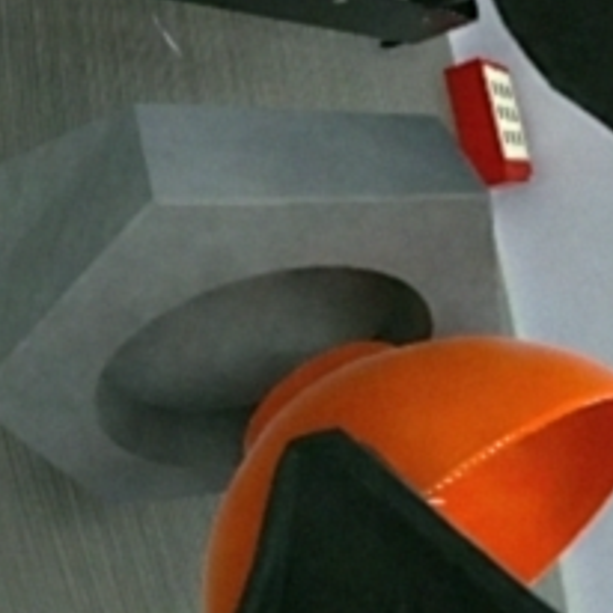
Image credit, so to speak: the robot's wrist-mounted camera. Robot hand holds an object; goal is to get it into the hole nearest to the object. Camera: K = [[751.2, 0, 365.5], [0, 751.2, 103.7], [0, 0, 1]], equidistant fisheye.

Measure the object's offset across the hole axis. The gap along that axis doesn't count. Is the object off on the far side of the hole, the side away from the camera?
Yes

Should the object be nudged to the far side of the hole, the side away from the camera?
No

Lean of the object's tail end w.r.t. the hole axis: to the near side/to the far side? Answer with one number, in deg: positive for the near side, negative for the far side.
5

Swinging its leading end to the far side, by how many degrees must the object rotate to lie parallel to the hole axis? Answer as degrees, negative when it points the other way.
-5

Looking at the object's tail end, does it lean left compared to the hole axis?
No

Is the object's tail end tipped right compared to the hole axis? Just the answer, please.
Yes

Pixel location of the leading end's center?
(328, 411)

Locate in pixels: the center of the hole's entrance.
(270, 384)

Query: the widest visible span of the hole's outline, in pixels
350

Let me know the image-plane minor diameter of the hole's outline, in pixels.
182

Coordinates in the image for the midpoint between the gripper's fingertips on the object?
(368, 444)

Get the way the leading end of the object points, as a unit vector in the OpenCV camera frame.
[-0.54, -0.44, 0.72]

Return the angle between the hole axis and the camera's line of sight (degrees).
60

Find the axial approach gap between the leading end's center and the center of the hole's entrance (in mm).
6.2

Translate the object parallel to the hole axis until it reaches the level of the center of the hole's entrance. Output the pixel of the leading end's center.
(320, 391)
